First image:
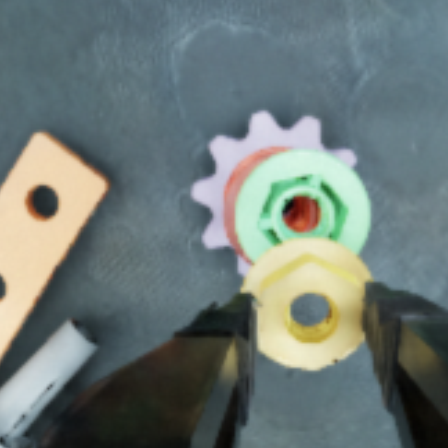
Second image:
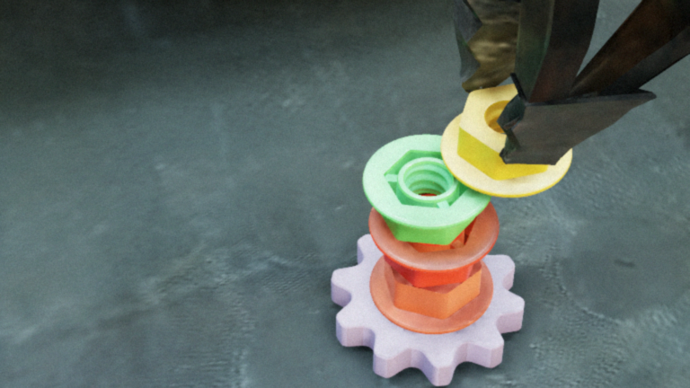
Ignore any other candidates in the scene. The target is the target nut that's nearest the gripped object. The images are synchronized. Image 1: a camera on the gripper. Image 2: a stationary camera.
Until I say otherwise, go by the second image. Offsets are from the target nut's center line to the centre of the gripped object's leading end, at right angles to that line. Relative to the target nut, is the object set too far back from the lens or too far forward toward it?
Too far back from the lens, 7.8 mm.
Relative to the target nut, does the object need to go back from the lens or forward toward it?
Forward toward the lens, 7.8 mm.
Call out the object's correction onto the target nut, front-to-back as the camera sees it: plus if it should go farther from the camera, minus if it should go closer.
-7.8 mm
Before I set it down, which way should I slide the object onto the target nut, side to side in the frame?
Left
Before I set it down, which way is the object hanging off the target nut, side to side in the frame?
Right
